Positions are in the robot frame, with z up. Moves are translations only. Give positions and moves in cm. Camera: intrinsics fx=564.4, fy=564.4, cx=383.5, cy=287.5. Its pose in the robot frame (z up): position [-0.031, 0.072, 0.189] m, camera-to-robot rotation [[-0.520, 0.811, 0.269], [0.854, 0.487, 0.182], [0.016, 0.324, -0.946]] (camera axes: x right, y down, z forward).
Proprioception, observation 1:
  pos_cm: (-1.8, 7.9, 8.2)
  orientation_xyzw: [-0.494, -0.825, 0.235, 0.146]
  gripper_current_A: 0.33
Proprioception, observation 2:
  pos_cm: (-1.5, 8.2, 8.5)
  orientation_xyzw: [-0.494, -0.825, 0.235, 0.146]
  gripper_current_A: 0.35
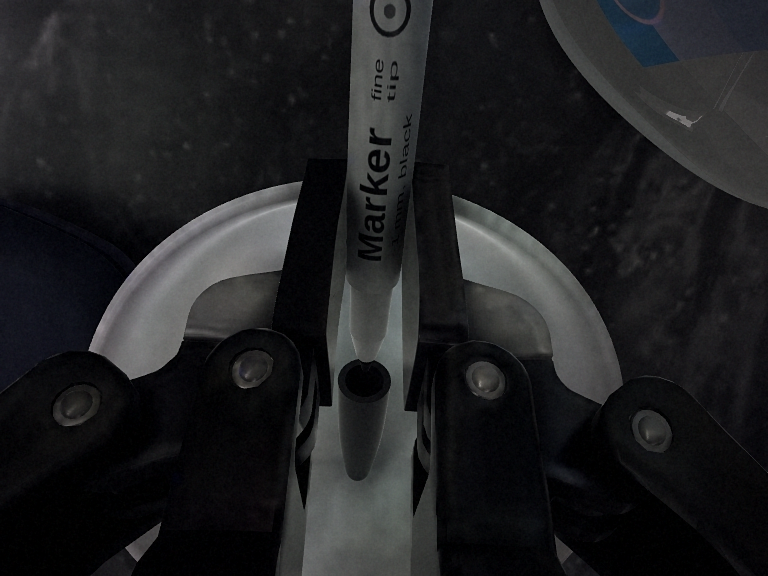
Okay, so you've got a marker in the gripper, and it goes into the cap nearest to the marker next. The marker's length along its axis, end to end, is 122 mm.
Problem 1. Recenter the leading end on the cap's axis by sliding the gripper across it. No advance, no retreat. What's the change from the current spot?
(0.1, 0.0, 0.2)

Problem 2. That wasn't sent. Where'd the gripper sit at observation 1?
(-1.8, 7.9, 8.2)

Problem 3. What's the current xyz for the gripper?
(-1.5, 8.2, 8.5)
